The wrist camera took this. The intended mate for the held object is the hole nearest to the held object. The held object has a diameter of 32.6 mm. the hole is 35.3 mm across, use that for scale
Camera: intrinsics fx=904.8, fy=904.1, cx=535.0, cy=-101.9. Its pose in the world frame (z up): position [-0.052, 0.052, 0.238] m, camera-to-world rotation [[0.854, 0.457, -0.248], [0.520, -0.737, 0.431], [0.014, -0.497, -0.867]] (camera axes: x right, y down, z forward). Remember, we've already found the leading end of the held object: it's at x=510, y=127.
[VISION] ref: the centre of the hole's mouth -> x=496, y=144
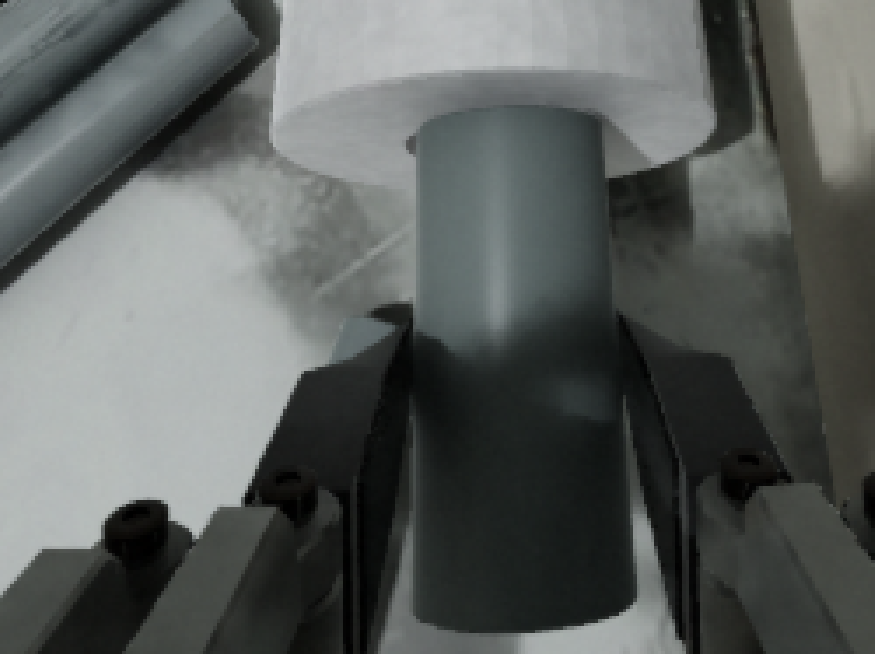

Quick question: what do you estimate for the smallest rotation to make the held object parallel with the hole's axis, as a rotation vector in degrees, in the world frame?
[-3, -2, 0]
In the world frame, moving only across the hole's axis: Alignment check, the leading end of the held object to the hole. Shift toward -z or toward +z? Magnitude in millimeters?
Unclear from this view: probably between 25.0 mm -z and 14.0 mm -z. I'd look again from closer, or from another side.
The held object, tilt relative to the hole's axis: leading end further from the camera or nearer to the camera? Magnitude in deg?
3 deg nearer
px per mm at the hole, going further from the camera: 1.4
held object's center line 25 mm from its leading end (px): x=514, y=279
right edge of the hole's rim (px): x=588, y=141
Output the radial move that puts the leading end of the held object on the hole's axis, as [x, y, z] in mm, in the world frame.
[-2.2, -1.5, -15.9]
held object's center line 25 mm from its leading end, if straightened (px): x=514, y=279
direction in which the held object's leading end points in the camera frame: [-0.04, -0.90, 0.44]
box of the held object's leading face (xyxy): [417, 105, 601, 146]
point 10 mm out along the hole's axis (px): x=497, y=197
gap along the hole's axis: 1.3 mm
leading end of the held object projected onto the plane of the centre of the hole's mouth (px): x=509, y=120
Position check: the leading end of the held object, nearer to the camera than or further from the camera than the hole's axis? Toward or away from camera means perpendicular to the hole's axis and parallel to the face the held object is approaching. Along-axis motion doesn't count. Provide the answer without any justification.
nearer
